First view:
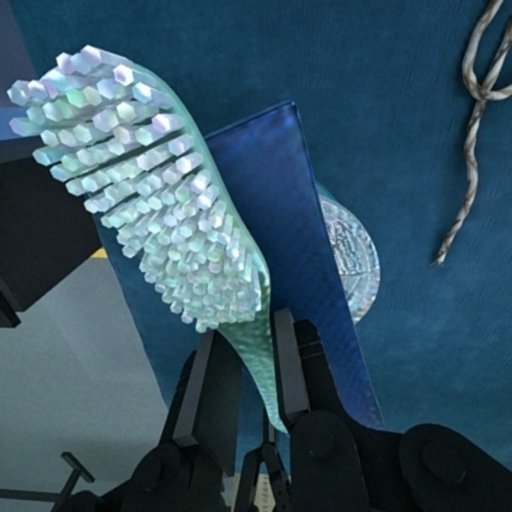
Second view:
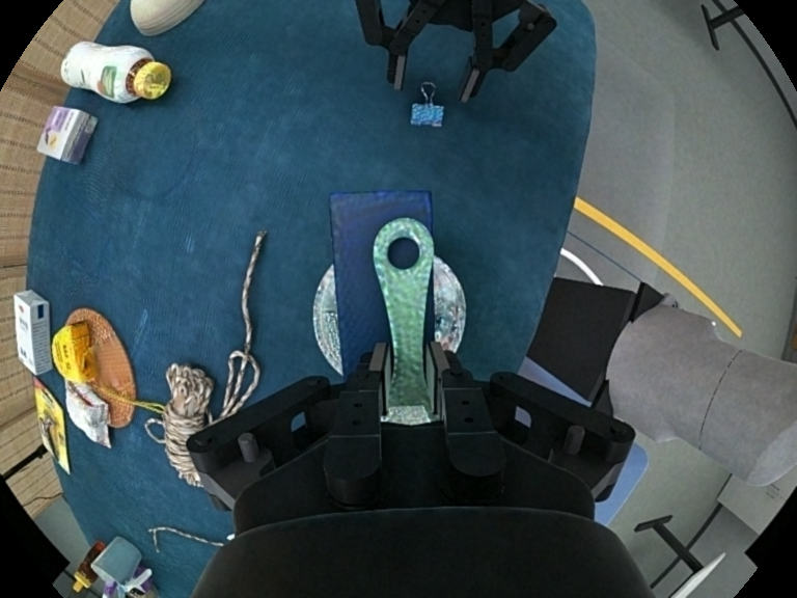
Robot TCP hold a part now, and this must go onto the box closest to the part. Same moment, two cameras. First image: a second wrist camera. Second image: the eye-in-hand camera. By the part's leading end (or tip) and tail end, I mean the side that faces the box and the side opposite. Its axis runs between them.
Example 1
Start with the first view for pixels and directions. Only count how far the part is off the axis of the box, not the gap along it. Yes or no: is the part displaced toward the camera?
Yes
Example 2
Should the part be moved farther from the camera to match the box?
Yes
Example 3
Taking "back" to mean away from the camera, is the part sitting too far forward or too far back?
too far forward
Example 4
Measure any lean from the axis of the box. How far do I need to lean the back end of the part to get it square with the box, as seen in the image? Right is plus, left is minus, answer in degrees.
-2°
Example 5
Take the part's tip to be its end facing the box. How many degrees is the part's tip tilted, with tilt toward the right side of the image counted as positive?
-2°
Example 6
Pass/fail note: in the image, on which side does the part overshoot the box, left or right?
Left
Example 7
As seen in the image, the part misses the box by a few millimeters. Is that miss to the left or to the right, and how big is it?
To the left, 16.1 mm
